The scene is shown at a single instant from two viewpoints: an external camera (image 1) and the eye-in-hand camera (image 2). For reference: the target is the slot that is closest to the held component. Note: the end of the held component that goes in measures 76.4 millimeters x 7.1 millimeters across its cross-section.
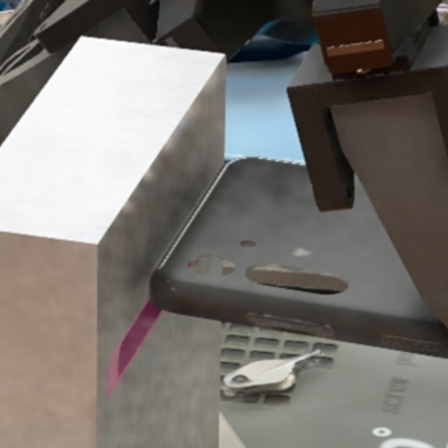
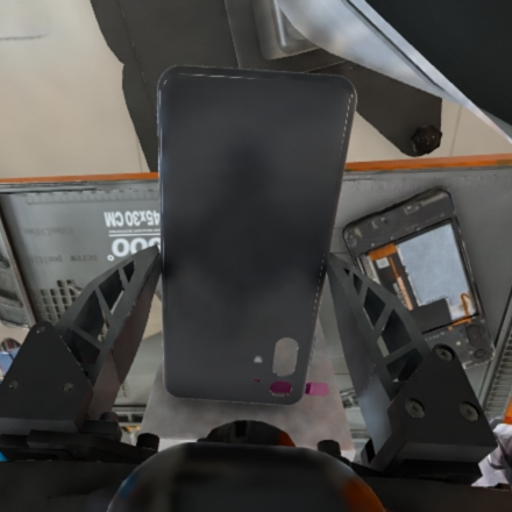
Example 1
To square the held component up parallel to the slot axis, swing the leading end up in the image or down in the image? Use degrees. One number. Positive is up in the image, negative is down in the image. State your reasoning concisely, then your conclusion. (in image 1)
Leading end at (183, 226)
30 mm back along its center line: (304, 245)
If it were straight, that would be at (304, 242)
The difference has a component of 3.2 px down in the image
At about 4.19 px/mm, that's 3.2 / 4.19 = 0.8 mm
Its tail end leans asin(0.8 / 30) = 2° that way, so its leading end points up in the image
Answer: -2
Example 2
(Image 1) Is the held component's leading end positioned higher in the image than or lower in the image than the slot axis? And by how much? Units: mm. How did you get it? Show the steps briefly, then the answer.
Leading end at (183, 226), slot at (164, 291)
Gap along the axis ≈ 2.4 mm
Pushed straight in, it lands at (173, 225)
Its miss has a component of 66.8 px up in the image
Scale that way ≈ 4.15 px/mm
Offset = 66.8 / 4.15 = 16.1 mm
Answer: Higher, 16.1 mm
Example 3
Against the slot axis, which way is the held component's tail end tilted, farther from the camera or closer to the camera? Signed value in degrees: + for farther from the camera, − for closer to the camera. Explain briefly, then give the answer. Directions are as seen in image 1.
Leading end at (183, 226)
30 mm back along its center line: (304, 245)
If it were straight, that would be at (304, 242)
The difference has a component of 0.2 px farther from the camera
At about 0.91 px/mm, that's 0.2 / 0.91 = 0.2 mm
Its tail end leans asin(0.2 / 30) = 0° that way
Answer: 0
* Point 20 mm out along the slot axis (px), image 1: (244, 302)
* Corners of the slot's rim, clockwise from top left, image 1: (208, 207), (207, 237), (118, 378), (118, 347)
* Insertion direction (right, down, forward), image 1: [-0.93, -0.15, 0.32]
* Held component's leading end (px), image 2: (233, 399)
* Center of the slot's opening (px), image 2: (246, 384)
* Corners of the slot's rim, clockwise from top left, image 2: (181, 374), (311, 383), (313, 394), (179, 385)
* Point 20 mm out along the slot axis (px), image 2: (249, 358)
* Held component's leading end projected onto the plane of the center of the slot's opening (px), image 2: (232, 402)
